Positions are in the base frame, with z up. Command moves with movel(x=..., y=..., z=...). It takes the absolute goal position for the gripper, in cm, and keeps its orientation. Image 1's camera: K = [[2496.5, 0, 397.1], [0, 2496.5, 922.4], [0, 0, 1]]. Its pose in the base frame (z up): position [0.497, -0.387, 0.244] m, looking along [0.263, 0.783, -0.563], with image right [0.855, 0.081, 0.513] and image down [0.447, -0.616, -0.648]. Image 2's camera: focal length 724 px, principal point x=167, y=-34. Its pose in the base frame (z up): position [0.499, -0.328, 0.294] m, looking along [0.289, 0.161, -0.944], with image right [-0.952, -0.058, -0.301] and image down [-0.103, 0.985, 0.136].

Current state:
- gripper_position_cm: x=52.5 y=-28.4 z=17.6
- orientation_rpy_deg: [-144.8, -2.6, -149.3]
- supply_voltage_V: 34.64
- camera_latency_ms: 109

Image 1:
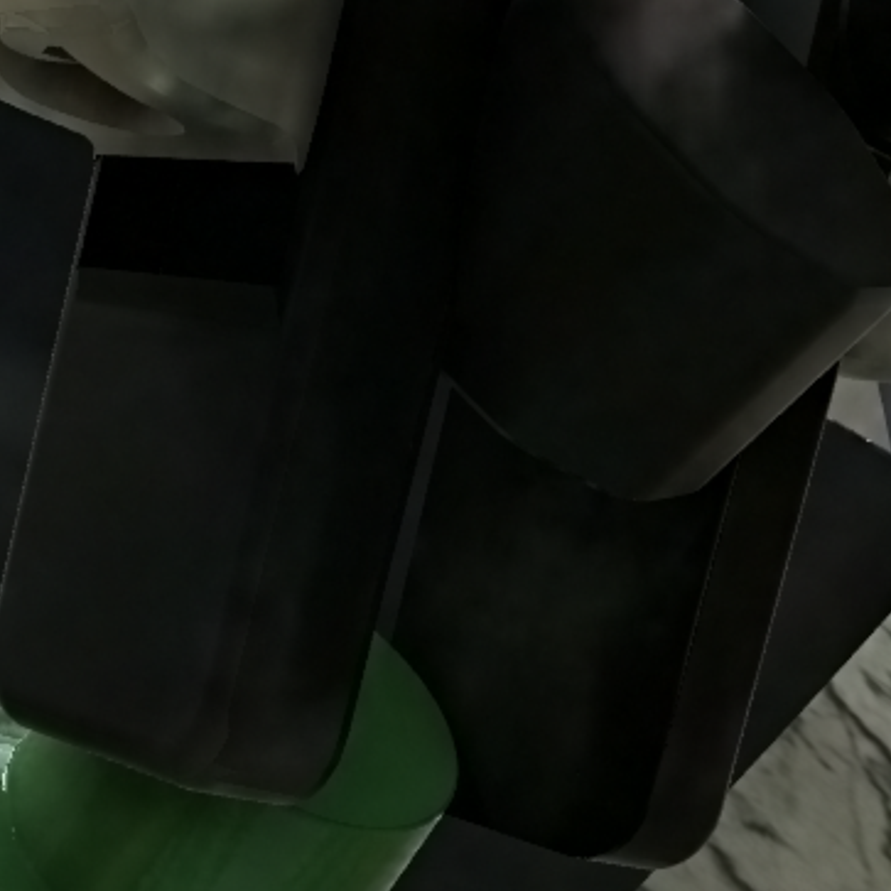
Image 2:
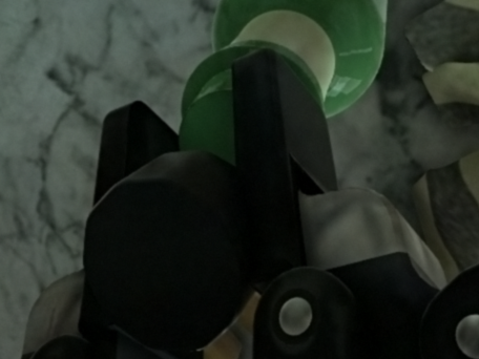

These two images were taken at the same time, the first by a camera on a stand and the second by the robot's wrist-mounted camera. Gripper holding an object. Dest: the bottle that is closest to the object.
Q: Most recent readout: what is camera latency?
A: 109 ms
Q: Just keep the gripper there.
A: movel(x=52.5, y=-28.4, z=17.6)
